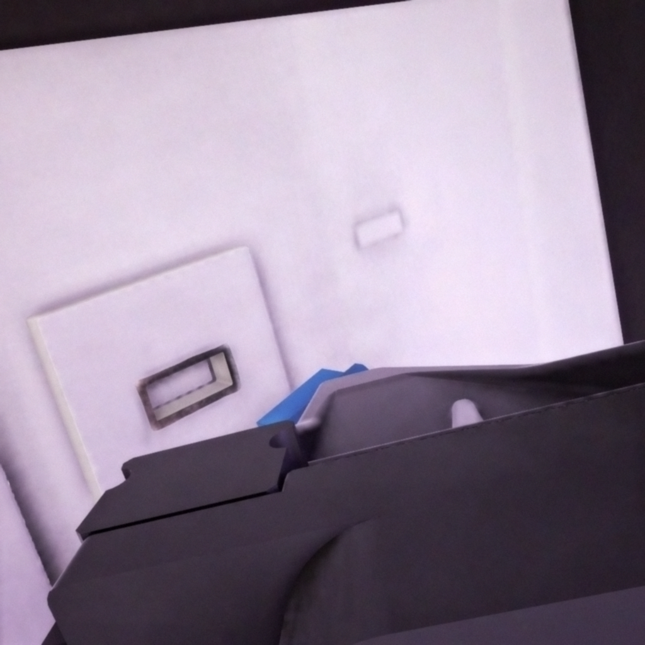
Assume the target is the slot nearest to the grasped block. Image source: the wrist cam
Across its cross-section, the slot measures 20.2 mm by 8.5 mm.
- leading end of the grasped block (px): [296, 407]
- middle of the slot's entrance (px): [191, 385]
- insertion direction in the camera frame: [-0.61, -0.04, 0.79]
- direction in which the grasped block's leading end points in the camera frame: [-0.61, -0.05, 0.79]
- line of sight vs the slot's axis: 28 degrees
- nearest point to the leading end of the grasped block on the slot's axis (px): [257, 401]
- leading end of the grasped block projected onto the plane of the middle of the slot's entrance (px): [228, 392]
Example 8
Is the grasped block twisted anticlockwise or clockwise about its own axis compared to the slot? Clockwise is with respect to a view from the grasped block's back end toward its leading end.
anticlockwise
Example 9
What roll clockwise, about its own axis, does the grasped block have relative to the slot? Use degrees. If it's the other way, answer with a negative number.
-11
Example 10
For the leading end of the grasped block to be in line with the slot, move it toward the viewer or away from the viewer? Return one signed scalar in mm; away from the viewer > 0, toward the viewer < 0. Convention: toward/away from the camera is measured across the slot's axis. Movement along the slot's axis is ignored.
-9
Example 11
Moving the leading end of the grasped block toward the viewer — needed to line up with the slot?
yes
